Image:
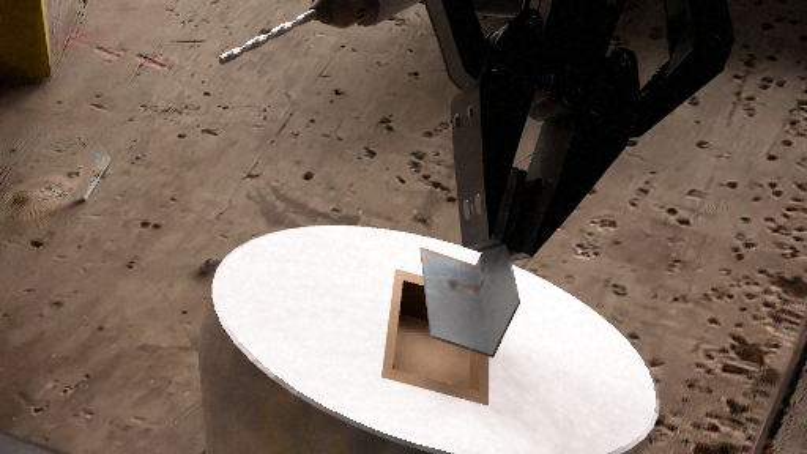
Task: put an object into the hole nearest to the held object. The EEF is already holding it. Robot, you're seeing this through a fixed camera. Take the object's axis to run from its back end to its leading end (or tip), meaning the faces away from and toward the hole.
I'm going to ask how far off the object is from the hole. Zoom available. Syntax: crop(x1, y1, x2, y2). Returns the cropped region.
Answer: crop(270, 160, 560, 450)
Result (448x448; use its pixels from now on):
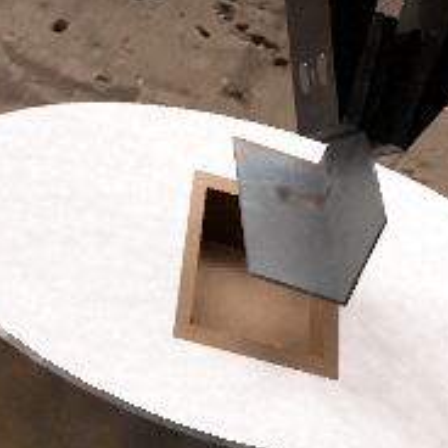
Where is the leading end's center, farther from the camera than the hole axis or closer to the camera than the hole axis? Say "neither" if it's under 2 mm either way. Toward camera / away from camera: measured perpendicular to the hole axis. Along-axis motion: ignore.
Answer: neither
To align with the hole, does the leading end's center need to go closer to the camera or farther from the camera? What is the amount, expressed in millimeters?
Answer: farther, 0.8 mm
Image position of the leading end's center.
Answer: [286, 219]
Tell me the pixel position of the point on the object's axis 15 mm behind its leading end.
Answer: [321, 146]
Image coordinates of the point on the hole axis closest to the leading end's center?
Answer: [278, 214]
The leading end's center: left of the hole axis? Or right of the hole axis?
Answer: right
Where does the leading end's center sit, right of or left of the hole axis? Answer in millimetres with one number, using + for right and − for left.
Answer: 1.5
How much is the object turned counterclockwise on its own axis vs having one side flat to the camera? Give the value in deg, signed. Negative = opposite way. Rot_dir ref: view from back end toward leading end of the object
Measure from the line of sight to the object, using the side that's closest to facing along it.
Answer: 16
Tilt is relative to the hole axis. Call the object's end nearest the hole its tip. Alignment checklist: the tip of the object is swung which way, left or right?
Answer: left
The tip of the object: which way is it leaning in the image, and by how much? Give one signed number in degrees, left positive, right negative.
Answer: 7°
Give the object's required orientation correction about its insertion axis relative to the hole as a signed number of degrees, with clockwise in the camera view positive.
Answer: 7°
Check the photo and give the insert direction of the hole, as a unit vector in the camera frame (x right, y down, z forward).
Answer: [-0.26, 0.88, 0.39]
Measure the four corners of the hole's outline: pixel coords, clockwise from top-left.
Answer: [206, 186], [326, 218], [323, 358], [190, 323]
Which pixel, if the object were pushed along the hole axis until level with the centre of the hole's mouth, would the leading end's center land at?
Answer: [269, 273]
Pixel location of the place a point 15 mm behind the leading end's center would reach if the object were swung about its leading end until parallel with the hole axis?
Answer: [311, 141]
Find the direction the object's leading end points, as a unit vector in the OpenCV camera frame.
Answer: [-0.38, 0.83, 0.41]
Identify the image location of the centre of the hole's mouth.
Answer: [261, 268]
